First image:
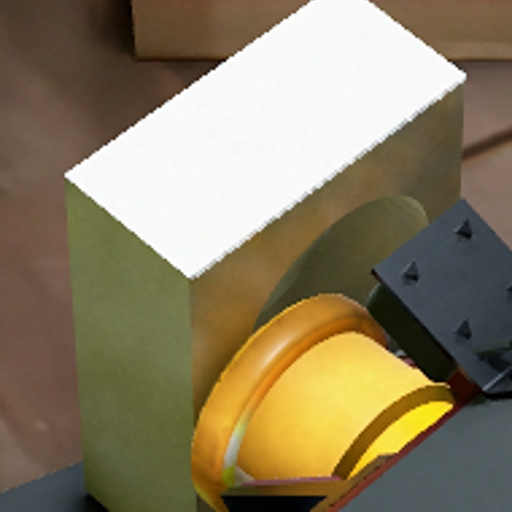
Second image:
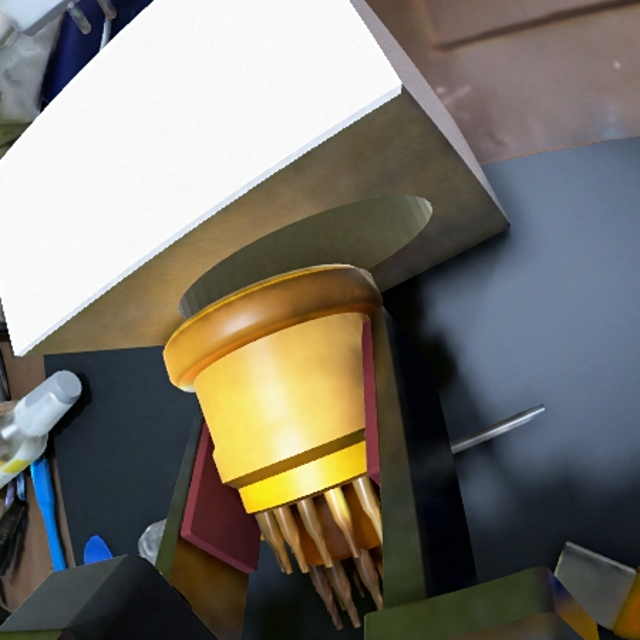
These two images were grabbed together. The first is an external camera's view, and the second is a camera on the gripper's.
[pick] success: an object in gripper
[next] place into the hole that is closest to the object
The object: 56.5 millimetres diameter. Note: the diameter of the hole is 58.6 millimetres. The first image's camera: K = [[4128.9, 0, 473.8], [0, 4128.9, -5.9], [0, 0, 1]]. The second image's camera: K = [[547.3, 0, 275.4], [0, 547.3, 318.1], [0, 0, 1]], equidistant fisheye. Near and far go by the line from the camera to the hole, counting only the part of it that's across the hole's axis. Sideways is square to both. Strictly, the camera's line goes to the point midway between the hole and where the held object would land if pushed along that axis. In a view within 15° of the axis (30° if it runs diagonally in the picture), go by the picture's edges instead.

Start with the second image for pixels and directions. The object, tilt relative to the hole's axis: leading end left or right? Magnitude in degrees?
0°
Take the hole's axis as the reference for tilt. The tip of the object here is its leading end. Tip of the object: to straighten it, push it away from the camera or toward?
Toward
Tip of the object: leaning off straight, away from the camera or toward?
Away
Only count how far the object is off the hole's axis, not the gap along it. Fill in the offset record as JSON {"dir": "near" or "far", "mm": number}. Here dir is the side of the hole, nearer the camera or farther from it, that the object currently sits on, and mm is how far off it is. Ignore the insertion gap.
{"dir": "far", "mm": 21.7}
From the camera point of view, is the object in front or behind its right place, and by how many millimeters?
Behind, 21.7 mm
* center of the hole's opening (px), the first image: (337, 303)
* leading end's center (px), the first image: (274, 397)
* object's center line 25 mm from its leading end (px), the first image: (353, 454)
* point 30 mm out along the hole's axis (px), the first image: (430, 378)
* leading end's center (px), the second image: (267, 315)
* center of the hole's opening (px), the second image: (308, 266)
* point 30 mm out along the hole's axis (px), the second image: (362, 396)
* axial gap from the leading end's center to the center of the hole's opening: 1.8 mm
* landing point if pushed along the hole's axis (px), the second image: (264, 308)
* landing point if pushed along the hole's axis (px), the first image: (268, 392)
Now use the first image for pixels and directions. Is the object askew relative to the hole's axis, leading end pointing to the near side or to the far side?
far side
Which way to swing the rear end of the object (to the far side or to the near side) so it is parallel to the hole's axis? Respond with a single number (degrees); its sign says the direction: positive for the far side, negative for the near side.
2
